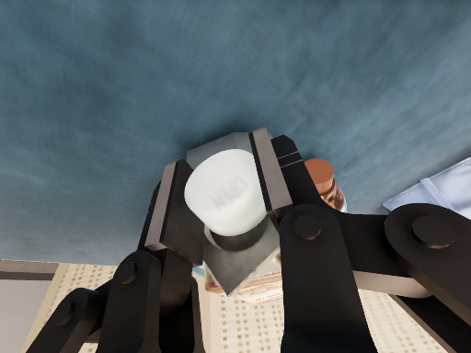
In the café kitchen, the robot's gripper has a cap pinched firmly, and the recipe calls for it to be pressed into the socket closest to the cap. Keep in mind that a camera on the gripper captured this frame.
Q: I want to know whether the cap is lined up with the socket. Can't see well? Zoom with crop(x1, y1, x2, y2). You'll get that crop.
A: crop(170, 170, 330, 330)
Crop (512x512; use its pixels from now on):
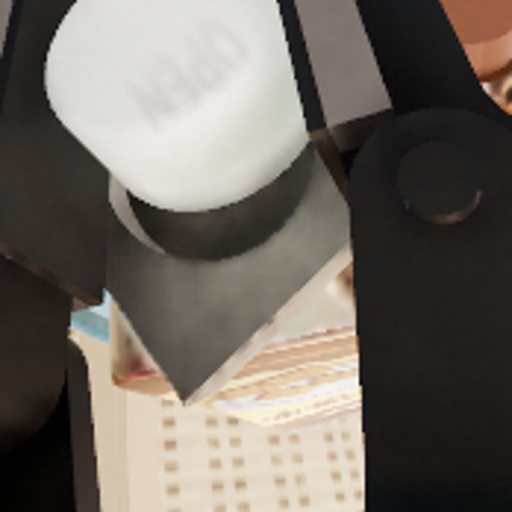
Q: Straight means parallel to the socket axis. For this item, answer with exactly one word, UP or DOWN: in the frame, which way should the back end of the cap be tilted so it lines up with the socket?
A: DOWN
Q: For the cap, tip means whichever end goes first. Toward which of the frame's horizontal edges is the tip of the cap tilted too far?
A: Toward the bottom edge
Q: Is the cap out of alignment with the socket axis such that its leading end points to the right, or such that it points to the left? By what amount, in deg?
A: 11.1 degrees right
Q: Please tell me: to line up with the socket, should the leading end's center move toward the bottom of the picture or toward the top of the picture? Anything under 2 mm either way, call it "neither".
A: Down
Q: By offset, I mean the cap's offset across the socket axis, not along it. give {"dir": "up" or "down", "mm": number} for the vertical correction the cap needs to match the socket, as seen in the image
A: {"dir": "down", "mm": 2.9}
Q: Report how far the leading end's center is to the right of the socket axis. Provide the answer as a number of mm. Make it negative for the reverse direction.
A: 3.6
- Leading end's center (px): (212, 101)
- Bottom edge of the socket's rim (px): (204, 261)
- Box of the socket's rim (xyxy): [102, 44, 315, 261]
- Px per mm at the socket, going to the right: 6.7
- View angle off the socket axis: 19.5 degrees
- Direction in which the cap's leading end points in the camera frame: [0.40, 0.64, 0.66]
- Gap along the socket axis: 10.9 mm
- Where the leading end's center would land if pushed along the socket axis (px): (228, 124)
